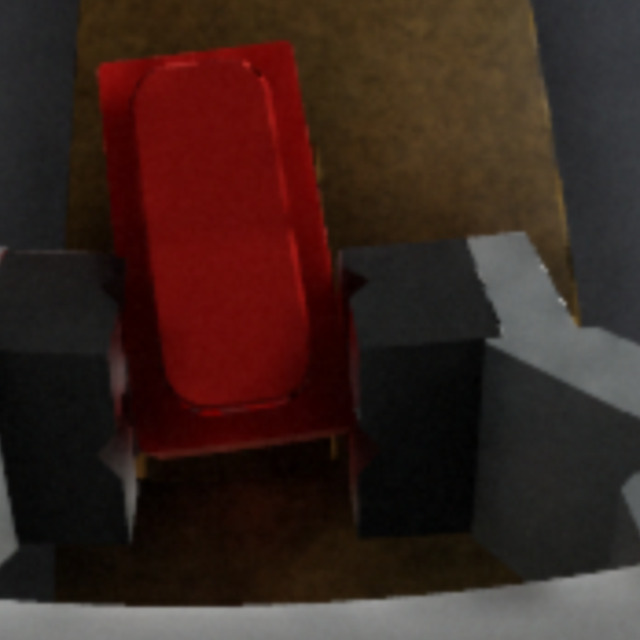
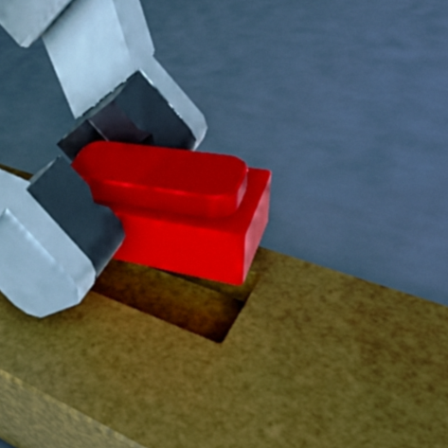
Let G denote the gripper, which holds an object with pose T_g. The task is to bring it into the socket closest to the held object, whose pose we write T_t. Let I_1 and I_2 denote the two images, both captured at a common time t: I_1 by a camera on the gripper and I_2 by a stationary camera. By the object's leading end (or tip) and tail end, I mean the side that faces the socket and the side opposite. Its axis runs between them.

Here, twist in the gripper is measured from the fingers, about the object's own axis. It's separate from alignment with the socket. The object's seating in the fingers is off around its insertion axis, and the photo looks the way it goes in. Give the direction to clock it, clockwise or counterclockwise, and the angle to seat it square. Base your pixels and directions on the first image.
clockwise, 6.4°
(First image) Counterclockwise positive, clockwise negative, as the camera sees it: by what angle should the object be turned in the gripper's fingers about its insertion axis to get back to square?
-6.4°
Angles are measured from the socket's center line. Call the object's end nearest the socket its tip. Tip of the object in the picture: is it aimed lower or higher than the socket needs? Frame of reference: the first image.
higher
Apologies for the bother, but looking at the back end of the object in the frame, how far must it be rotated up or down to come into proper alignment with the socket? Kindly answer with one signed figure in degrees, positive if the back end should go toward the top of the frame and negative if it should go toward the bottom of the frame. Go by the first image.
+4.2°
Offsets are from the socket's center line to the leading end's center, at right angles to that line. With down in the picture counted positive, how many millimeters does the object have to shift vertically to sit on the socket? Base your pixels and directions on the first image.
0.9 mm
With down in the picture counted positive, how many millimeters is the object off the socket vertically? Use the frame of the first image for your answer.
-0.9 mm
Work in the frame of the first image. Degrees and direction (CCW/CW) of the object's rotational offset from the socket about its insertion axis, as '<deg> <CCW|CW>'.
6.8 CCW
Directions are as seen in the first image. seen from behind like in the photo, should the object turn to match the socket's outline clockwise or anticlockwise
clockwise
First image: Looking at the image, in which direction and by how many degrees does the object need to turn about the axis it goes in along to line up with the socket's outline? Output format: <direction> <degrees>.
clockwise 6.8
